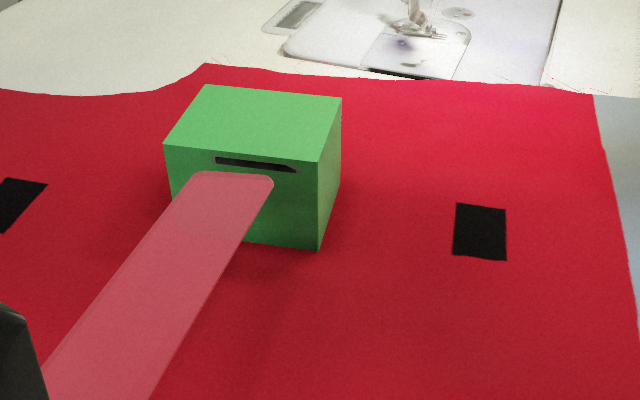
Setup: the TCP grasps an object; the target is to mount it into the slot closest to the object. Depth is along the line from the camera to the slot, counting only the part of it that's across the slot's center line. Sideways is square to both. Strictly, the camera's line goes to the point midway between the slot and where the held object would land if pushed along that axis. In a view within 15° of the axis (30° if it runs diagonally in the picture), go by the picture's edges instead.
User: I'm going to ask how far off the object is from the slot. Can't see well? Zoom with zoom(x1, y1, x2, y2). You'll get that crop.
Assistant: zoom(70, 20, 450, 400)
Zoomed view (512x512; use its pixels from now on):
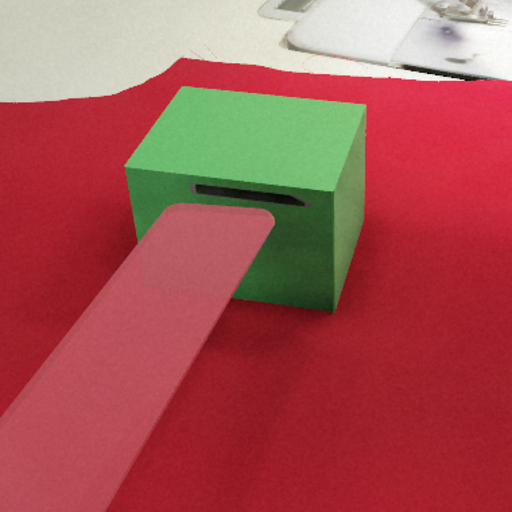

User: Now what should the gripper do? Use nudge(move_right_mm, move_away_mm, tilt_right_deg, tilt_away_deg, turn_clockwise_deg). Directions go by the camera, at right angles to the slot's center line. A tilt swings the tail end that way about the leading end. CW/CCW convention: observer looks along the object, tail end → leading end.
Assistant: nudge(5.0, 1.7, 4, 1, 6)
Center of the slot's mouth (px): (249, 195)
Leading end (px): (223, 209)
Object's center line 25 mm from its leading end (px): (191, 256)
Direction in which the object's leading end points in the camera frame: [0.26, -0.55, 0.79]
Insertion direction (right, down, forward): [0.21, -0.60, 0.77]

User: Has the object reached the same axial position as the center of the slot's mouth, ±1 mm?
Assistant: No
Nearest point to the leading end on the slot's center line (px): (236, 220)
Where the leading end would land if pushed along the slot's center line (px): (237, 184)
